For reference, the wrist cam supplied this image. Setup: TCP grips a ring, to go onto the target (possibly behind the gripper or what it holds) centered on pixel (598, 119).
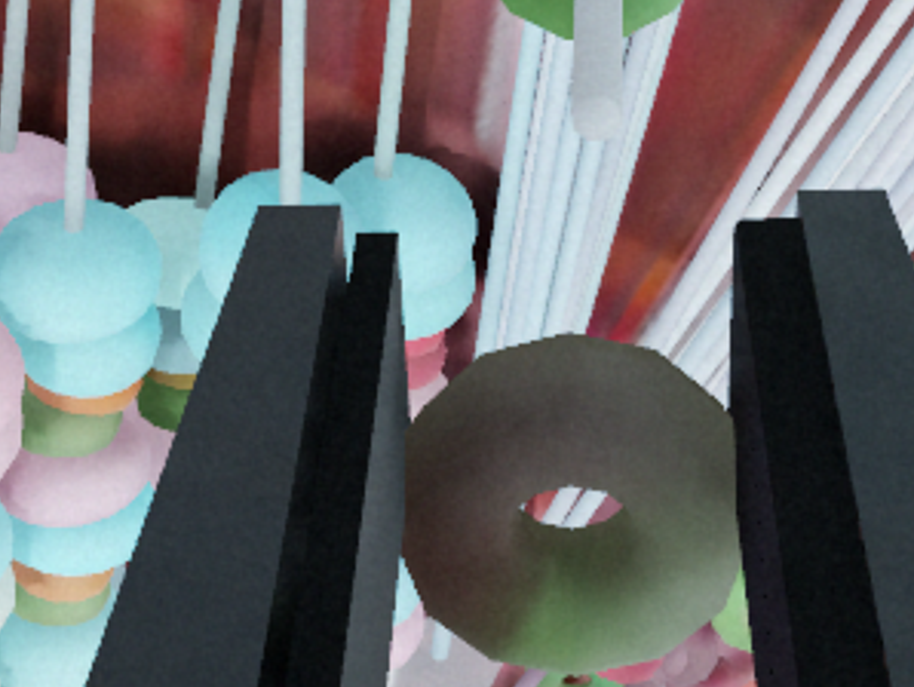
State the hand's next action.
Shift the ring 2 mm right and 5 mm closer to the camera. Then guide it straight on.
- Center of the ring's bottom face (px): [571, 463]
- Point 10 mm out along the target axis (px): [599, 197]
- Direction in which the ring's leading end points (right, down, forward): [0.07, -0.58, 0.81]
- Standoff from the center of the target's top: 29 mm
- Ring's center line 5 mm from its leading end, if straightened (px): [571, 521]
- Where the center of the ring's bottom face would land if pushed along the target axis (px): [572, 195]
